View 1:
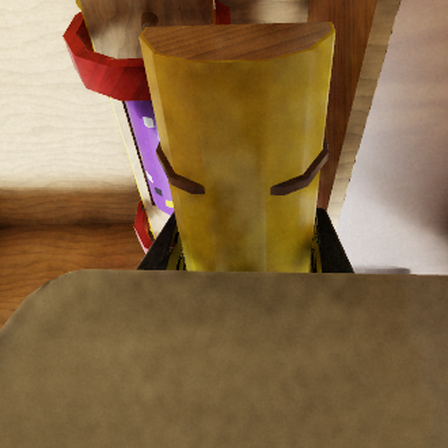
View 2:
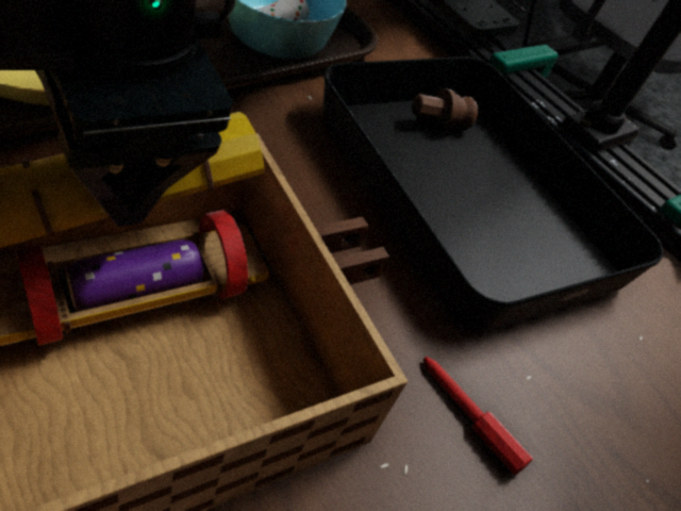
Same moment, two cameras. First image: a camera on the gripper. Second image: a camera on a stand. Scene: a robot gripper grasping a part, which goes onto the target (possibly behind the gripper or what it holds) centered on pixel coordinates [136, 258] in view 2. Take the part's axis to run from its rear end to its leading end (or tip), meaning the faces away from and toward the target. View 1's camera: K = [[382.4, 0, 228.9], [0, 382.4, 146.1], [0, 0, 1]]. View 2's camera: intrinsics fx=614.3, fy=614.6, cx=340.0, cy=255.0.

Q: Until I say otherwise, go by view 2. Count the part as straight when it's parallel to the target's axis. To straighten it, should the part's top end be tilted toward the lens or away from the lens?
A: Away from the lens, 7 degrees.

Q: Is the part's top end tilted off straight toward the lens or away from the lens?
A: Toward the lens, 7 degrees.

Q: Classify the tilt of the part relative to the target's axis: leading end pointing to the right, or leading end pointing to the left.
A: right

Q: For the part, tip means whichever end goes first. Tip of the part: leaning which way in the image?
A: Right

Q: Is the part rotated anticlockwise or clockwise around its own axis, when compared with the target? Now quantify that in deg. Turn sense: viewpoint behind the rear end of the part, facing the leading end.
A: 1° anticlockwise

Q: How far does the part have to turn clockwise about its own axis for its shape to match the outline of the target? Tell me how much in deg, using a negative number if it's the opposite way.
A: 1

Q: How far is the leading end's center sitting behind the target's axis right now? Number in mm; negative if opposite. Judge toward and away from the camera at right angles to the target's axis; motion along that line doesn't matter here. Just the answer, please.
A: 27.8

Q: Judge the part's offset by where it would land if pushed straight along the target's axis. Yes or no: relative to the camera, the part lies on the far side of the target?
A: Yes

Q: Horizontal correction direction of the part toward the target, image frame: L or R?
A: R

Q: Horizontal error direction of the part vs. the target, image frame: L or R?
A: L

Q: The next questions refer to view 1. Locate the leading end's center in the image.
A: [246, 242]

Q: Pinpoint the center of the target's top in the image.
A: [172, 172]

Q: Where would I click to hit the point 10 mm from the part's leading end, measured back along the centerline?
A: [245, 266]

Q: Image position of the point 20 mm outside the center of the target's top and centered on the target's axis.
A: [166, 213]

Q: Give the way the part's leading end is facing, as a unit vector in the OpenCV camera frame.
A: [0.08, -0.60, 0.80]

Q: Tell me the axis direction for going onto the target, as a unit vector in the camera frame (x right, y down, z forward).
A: [-0.01, -0.70, 0.71]

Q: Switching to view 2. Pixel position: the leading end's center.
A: [122, 181]

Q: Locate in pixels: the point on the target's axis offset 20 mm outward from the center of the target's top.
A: [135, 234]

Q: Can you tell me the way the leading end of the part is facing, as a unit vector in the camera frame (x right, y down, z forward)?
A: [-0.15, 0.55, 0.82]

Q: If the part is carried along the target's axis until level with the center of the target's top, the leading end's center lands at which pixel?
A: [123, 222]

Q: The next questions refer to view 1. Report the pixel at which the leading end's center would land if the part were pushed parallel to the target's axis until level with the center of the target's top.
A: [243, 171]

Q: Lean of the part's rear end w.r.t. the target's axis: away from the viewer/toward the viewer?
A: toward
